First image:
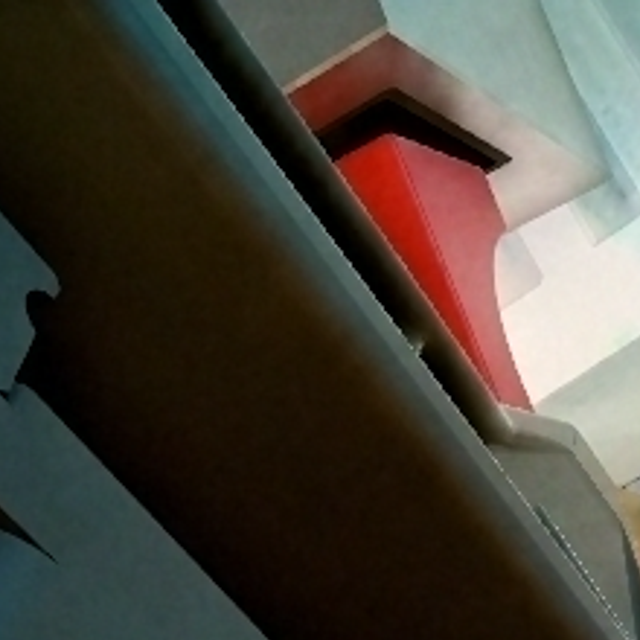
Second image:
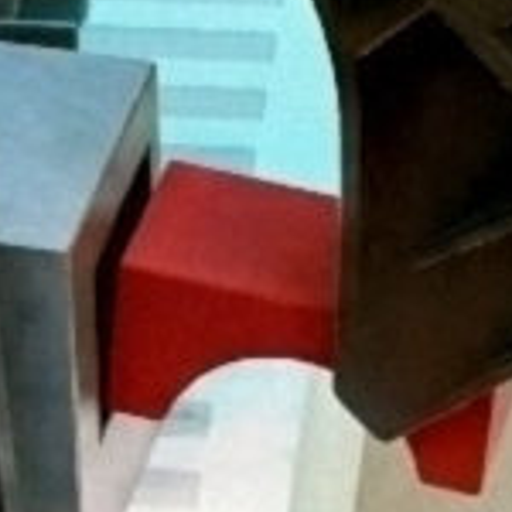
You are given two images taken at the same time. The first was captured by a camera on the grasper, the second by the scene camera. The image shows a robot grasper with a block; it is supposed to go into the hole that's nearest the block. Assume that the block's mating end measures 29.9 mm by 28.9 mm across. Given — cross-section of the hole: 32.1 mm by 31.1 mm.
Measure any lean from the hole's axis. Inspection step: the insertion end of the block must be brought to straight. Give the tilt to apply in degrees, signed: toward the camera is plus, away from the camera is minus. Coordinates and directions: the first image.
-6°
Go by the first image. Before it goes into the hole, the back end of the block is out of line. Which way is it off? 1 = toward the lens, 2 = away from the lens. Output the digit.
2
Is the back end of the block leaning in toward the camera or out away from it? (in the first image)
away
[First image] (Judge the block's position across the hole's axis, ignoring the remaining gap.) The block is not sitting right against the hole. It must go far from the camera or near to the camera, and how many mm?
Far from the camera, by 2 mm.
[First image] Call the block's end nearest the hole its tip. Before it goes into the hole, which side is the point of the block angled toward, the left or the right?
It's angled toward the left.
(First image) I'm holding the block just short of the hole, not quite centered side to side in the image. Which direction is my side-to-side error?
Leftward.
